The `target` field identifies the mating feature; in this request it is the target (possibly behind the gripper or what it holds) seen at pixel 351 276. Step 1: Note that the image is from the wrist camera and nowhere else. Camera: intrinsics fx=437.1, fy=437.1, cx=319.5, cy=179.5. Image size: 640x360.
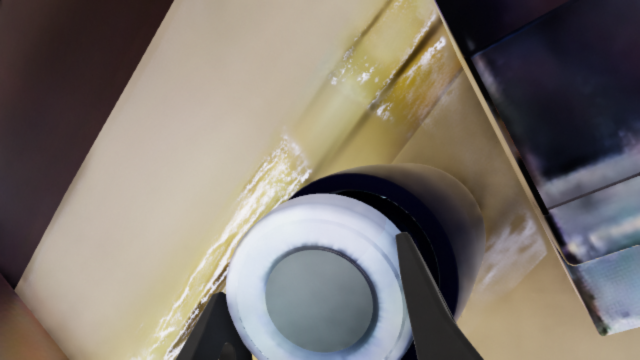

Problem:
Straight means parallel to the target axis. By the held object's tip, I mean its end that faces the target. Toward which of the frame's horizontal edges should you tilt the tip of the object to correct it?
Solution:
Toward the bottom edge
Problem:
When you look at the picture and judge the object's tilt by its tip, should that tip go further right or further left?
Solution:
The tip should go further right.
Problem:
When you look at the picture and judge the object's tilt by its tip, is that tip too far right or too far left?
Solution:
The tip is too far left.
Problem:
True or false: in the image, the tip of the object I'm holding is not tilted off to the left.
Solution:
False
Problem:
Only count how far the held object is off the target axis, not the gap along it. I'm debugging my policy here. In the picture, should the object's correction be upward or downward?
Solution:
Downward
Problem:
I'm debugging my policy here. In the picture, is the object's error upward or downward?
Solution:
Upward
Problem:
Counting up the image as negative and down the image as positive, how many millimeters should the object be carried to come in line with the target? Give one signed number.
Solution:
+1.3 mm
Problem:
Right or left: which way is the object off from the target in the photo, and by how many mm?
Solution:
Left, 3.0 mm
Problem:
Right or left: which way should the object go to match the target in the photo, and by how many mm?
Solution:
Right, 3.0 mm
